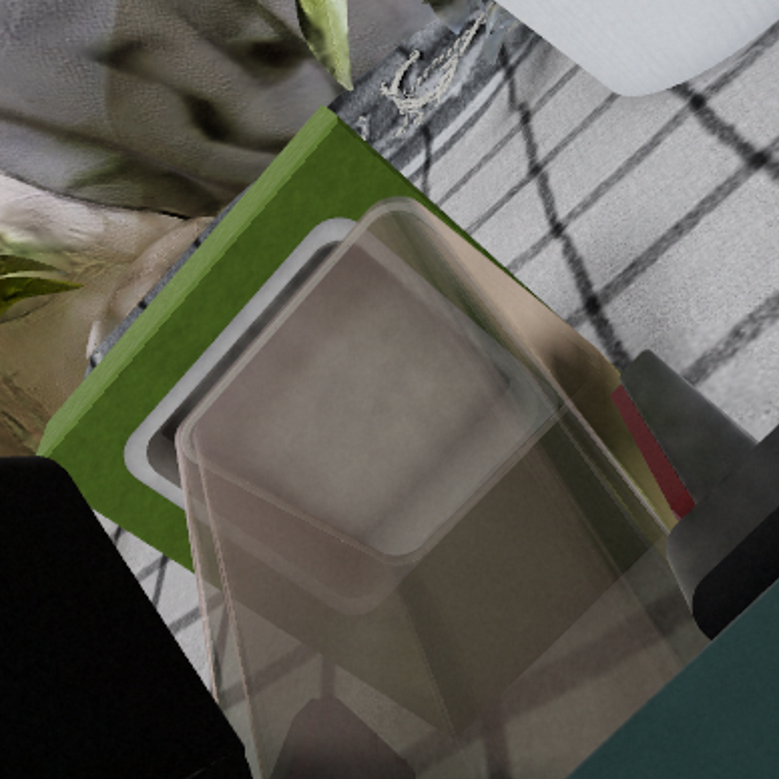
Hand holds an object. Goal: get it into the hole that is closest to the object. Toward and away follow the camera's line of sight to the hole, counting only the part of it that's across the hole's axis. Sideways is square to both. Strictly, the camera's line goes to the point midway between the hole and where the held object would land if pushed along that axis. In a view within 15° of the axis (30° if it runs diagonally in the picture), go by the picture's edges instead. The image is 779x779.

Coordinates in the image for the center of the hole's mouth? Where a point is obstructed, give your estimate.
[348, 431]
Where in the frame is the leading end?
[398, 401]
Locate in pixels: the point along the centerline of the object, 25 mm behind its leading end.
[445, 495]
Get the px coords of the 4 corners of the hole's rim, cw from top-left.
[337, 227], [549, 407], [357, 608], [133, 457]
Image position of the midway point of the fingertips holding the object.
[508, 590]
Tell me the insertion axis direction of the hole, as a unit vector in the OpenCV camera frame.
[-0.15, -0.29, 0.94]
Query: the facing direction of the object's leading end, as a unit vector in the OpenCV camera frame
[-0.23, -0.44, 0.87]
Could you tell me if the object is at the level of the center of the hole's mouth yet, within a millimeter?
no
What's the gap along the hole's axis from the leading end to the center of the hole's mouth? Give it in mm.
17.9 mm
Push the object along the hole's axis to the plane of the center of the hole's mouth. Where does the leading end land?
[378, 362]
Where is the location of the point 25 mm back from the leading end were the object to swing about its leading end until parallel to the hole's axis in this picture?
[434, 474]
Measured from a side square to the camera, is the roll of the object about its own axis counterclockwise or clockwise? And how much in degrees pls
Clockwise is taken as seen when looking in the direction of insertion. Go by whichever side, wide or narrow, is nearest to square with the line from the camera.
24.6 deg counterclockwise
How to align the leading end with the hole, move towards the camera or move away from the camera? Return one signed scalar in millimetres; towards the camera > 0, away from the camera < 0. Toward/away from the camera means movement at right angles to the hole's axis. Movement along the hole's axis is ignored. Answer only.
-11.3
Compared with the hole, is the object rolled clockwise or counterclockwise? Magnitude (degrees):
2.0 deg counterclockwise
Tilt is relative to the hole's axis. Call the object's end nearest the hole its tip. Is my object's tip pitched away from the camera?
No.
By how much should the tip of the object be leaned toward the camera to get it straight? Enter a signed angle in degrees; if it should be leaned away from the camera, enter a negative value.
-10.1°
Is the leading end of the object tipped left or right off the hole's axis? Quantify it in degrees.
0.8 deg left
